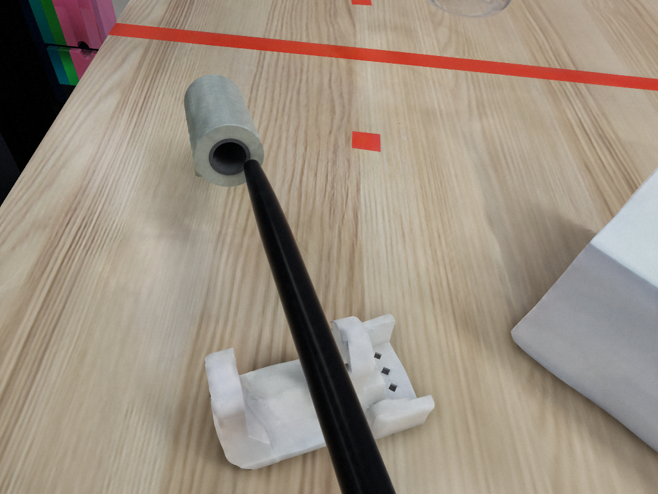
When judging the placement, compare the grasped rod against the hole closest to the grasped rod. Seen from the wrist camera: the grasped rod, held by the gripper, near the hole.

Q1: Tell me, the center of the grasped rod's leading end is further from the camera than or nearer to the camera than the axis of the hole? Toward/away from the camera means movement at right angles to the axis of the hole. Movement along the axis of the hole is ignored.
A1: Further
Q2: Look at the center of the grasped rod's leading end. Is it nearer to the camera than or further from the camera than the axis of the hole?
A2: Further
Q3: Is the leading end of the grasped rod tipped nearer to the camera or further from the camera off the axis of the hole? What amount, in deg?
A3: Nearer, 1°
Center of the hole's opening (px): x=229, y=157
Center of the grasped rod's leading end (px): x=250, y=164
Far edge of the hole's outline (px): x=234, y=171
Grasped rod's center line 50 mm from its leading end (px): x=275, y=233
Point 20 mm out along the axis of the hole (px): x=236, y=180
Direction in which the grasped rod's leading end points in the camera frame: [-0.30, -0.64, 0.71]
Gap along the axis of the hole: 7 mm
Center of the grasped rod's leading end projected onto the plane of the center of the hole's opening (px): x=248, y=155
